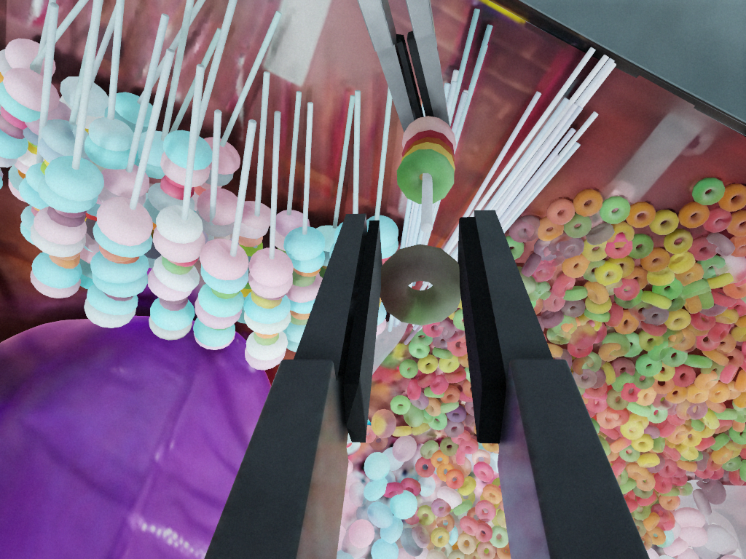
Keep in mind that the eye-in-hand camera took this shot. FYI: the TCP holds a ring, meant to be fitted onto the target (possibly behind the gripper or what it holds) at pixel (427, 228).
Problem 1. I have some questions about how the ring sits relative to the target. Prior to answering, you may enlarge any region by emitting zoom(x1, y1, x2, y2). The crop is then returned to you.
zoom(330, 130, 540, 340)
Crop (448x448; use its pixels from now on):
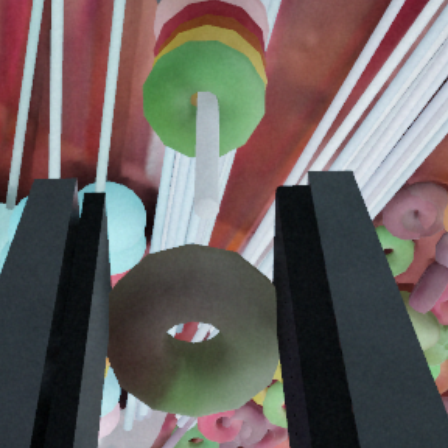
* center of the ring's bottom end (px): (193, 309)
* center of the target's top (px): (207, 209)
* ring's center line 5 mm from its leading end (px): (193, 339)
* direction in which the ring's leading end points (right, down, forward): [0.07, -0.58, 0.81]
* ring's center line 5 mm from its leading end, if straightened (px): (193, 339)
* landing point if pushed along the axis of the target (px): (193, 173)
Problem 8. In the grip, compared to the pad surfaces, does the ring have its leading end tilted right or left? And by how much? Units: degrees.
left, 0.1°
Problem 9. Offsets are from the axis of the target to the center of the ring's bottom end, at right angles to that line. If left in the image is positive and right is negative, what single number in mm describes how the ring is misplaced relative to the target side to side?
+1.6 mm
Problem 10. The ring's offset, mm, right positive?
-1.6 mm
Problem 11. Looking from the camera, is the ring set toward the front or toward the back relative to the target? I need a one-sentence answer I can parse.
It is set toward the front.
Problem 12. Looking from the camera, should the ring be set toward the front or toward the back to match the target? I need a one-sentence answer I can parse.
It should be set toward the back.
